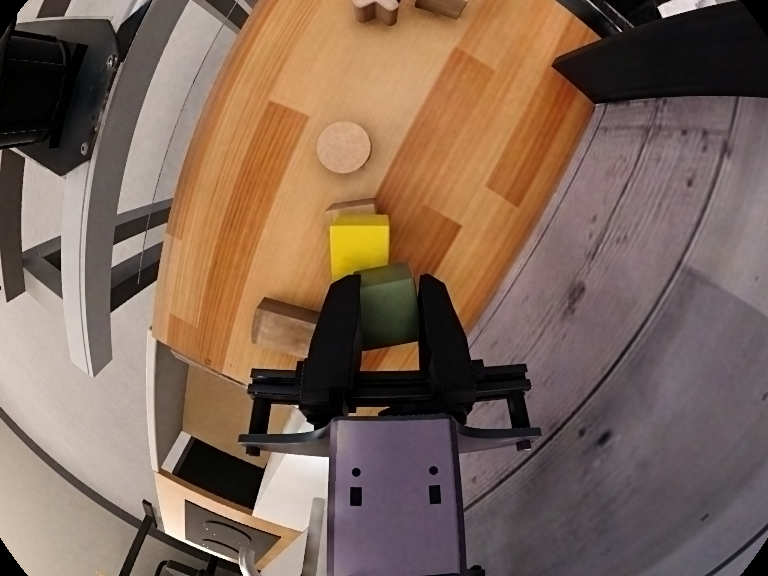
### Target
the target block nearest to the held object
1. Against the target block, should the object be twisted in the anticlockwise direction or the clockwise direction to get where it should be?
clockwise

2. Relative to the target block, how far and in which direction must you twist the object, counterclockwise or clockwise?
Twist it 11° clockwise.

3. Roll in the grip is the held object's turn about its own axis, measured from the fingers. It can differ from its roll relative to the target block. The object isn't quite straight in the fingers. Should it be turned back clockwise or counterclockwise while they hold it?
It should be turned back clockwise, 10 degrees.

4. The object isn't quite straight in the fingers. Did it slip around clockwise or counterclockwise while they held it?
It slipped around counterclockwise, 10 degrees.

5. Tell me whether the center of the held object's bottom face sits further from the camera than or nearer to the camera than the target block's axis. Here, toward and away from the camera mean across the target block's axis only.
Further

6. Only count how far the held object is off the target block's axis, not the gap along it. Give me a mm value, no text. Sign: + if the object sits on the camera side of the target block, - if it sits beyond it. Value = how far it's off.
-17.4

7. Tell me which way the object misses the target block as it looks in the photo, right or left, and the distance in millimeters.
Right, 13.5 millimeters

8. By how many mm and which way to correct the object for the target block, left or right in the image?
13.5 mm left

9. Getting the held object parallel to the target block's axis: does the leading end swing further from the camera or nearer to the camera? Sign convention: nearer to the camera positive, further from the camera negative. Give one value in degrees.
4

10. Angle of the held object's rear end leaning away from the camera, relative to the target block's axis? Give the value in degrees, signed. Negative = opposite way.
-4

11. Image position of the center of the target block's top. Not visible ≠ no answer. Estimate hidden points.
[359, 254]

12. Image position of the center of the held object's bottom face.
[385, 293]

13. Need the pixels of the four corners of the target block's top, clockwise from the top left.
[328, 225], [389, 225], [389, 282], [331, 282]

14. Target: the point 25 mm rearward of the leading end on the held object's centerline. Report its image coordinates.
[386, 314]

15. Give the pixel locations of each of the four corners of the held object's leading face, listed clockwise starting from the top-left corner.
[352, 270], [408, 260], [417, 315], [364, 324]

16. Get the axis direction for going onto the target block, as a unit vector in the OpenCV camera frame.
[-0.01, -0.39, 0.92]

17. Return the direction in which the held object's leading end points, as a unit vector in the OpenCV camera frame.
[-0.01, -0.33, 0.94]

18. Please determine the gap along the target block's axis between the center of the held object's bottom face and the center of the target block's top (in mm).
3.6 mm

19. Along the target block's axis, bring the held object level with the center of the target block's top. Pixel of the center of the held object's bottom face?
[385, 290]
